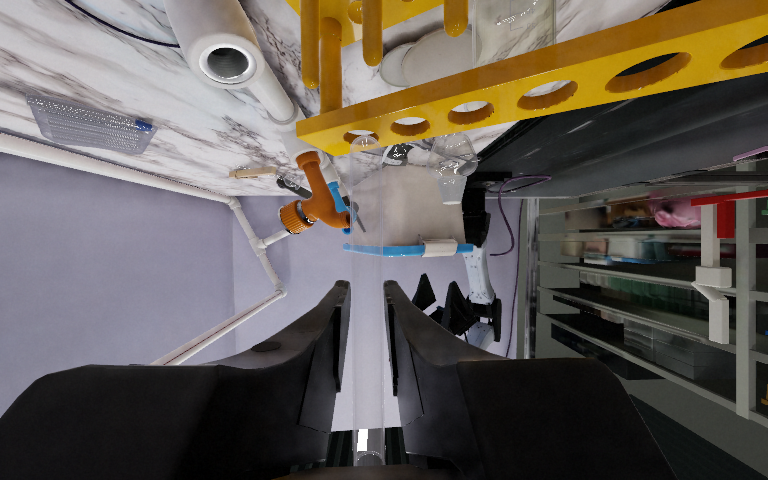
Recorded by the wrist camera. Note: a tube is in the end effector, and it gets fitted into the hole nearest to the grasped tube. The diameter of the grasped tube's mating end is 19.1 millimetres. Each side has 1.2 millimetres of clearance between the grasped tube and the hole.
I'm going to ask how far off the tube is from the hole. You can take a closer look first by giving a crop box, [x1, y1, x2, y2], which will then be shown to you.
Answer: [290, 90, 440, 240]
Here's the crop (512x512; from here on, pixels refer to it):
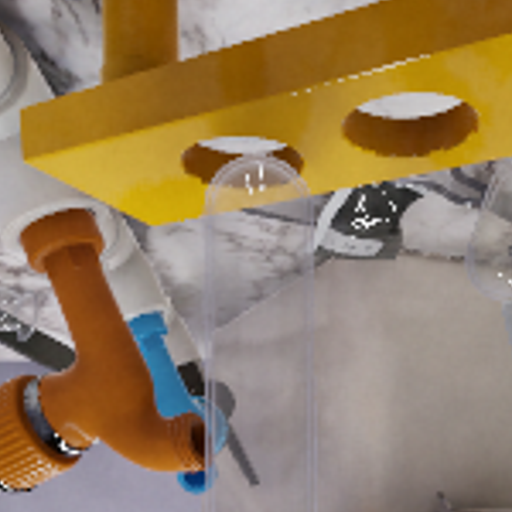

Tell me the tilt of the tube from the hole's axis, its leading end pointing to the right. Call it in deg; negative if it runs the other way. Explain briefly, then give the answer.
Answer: Leading end at (258, 159)
50 mm back along its center line: (261, 440)
If it were straight, that would be at (261, 440)
The difference has a component of 0.4 px to the left
At about 5.63 px/mm, that's 0.4 / 5.63 = 0.1 mm
Its tail end leans asin(0.1 / 50) = 0° that way
Answer: 0

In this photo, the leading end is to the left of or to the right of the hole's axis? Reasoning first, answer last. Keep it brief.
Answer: Leading end at (258, 159), hole at (243, 165)
Gap along the axis ≈ 0.4 mm
Pushed straight in, it lands at (258, 157)
Its miss has a component of 15.1 px to the right
Scale that way ≈ 5.58 px/mm
Offset = 15.1 / 5.58 = 2.7 mm
Answer: Right
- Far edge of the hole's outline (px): (243, 188)
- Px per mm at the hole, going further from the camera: 2.3
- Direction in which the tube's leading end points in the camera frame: [-0.01, -1.00, 0.00]
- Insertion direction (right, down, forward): [-0.01, -1.00, -0.01]
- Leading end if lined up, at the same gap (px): (243, 167)
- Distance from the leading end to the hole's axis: 4.3 mm
